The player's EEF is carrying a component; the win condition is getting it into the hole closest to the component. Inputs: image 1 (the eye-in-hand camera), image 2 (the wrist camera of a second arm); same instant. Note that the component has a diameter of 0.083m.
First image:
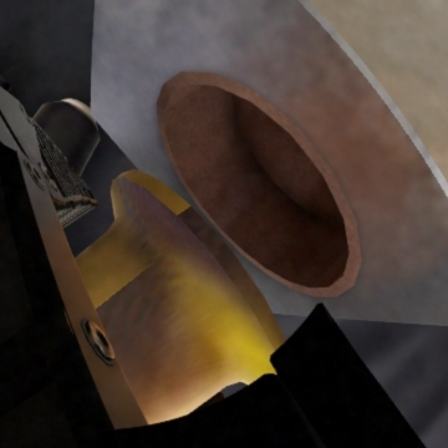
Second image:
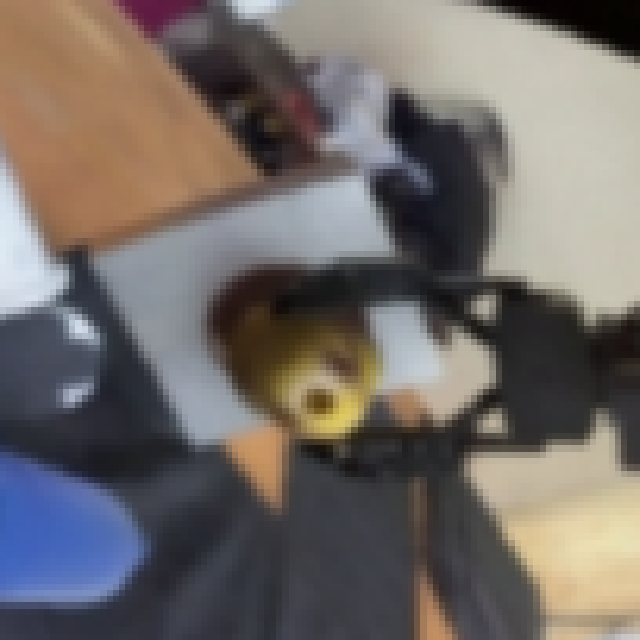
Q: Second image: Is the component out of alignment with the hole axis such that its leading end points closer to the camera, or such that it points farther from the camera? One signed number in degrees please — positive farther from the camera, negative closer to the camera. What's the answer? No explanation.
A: 5
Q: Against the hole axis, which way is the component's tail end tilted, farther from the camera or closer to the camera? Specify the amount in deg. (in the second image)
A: 5° closer
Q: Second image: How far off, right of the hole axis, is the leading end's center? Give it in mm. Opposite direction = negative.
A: 2.8
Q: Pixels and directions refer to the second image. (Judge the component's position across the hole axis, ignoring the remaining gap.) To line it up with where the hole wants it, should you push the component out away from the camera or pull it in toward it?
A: Pull in
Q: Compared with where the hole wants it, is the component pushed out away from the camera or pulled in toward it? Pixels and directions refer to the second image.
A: Pushed out
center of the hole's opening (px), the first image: (246, 194)
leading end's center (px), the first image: (198, 284)
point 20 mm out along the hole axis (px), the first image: (203, 230)
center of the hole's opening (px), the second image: (288, 330)
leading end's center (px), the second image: (303, 362)
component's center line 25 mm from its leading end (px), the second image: (307, 372)
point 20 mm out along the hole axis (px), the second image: (291, 340)
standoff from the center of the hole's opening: 33.2 mm
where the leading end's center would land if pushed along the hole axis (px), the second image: (298, 346)
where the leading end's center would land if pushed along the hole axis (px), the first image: (269, 220)
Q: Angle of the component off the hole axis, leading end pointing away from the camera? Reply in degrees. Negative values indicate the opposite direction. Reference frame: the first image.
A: 2
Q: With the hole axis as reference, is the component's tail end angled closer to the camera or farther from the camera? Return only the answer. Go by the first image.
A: closer
